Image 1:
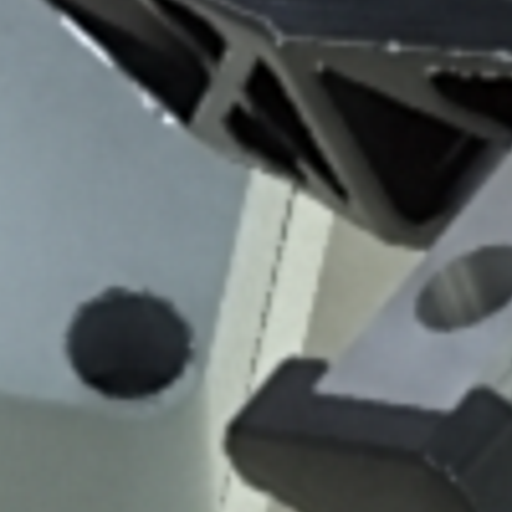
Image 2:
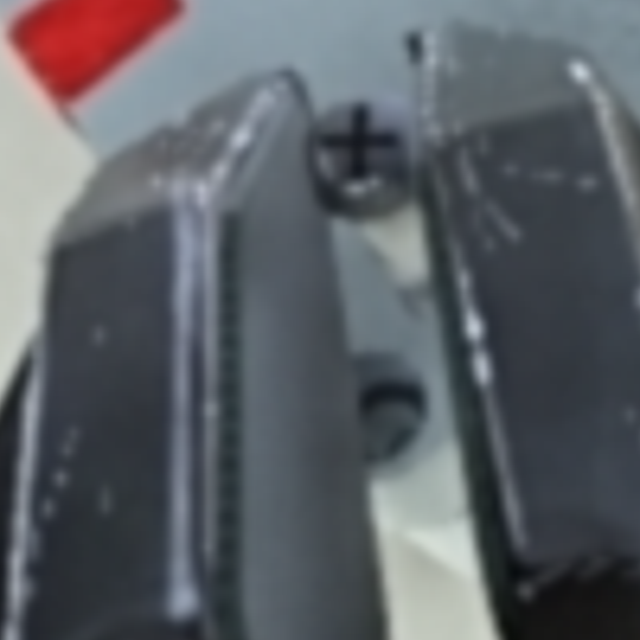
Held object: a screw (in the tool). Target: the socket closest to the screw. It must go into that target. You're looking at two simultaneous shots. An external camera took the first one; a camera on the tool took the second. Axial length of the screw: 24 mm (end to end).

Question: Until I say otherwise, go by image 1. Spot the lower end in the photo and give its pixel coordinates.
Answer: (177, 103)
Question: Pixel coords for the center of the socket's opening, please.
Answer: (128, 342)
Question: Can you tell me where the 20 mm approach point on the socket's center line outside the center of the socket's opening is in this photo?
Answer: (127, 168)
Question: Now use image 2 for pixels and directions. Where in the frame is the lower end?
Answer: (438, 298)
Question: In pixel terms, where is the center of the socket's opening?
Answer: (370, 406)
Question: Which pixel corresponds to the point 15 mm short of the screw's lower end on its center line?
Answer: (392, 206)
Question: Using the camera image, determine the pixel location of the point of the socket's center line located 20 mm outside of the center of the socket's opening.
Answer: (312, 340)
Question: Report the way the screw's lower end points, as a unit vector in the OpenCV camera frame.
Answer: [0.28, 0.39, 0.87]
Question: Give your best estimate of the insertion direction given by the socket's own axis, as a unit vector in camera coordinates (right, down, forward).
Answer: [0.26, 0.30, 0.91]
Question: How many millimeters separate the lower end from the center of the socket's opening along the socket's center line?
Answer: 16.3 mm
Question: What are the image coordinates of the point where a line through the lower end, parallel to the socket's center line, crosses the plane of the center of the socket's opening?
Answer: (472, 356)
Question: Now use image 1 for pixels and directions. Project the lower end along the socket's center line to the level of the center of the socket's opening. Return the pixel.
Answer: (176, 245)
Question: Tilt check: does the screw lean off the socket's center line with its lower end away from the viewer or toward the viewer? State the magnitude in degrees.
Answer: Can't tell exactly from this view: probably between 16 degrees toward and 17 degrees away. A closer look or another angle would help.
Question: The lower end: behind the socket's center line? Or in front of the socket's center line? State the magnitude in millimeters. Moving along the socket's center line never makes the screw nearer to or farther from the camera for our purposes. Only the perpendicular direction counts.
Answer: 7.5 mm behind
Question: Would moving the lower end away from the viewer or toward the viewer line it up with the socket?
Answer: toward
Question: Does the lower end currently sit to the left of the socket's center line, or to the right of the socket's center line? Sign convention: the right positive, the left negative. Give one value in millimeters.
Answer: 3.1
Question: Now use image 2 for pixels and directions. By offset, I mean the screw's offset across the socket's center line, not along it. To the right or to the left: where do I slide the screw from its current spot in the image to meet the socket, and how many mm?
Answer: To the left, 7.5 mm
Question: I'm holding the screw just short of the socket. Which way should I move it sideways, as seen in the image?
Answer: Left.
